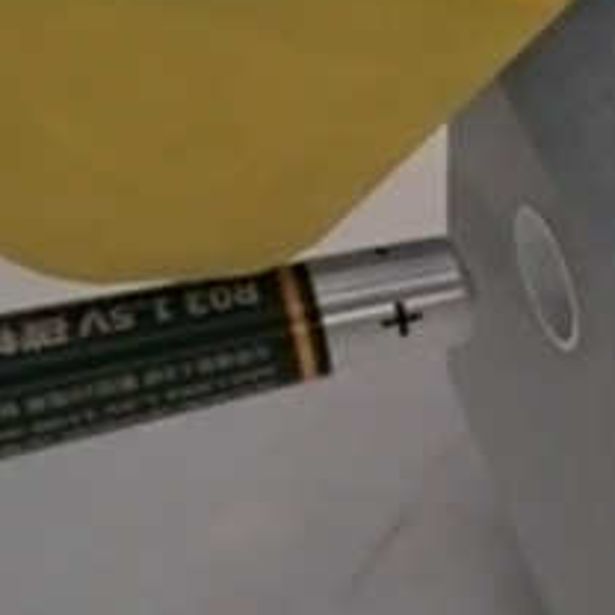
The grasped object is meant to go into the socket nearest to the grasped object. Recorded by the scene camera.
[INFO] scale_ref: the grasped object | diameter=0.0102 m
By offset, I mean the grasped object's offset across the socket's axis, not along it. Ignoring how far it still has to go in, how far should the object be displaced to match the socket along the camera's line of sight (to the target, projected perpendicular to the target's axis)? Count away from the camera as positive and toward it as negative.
-3.0 mm

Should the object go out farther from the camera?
No

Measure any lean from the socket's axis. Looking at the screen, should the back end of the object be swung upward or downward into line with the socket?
downward

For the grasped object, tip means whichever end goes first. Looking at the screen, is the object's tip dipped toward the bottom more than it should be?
Yes

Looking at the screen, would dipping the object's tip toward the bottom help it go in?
No

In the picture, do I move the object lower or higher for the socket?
Move it lower in the picture.
